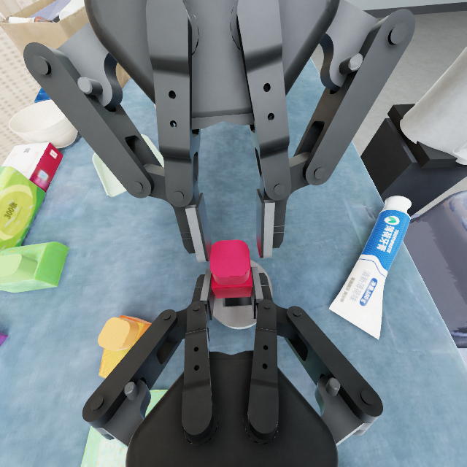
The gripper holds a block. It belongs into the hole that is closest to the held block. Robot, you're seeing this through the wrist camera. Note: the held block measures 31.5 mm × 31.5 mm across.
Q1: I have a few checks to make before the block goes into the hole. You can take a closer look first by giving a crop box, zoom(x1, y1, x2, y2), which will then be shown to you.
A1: zoom(170, 230, 270, 330)
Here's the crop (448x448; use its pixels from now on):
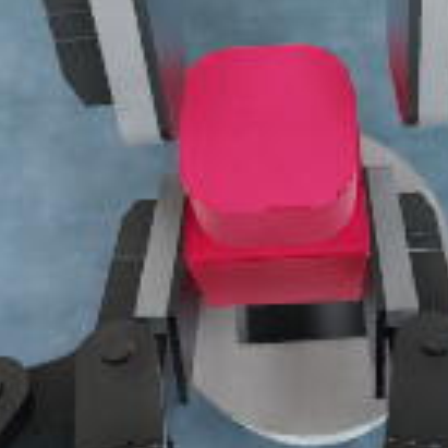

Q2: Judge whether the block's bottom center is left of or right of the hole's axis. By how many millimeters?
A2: 4.3 mm left

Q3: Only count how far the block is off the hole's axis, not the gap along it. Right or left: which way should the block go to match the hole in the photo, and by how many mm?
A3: Right, 4.3 mm

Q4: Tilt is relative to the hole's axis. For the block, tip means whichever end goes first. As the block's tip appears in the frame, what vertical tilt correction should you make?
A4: Tip tilted up

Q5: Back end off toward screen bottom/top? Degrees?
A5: Toward screen top, 1.8°

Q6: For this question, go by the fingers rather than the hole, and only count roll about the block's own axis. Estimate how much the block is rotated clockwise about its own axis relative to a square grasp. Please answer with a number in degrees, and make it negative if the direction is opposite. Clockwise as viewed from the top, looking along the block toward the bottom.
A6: -1.5

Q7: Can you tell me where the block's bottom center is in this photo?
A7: [281, 228]

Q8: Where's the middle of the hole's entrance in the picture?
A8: [305, 266]

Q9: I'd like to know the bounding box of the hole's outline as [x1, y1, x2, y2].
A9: [233, 193, 382, 345]

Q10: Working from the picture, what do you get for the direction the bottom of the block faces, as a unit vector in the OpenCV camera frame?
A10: [0.04, 0.50, 0.87]

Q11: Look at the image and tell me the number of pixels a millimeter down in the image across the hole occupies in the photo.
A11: 4.1

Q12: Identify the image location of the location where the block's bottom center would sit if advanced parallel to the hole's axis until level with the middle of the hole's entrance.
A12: [287, 262]
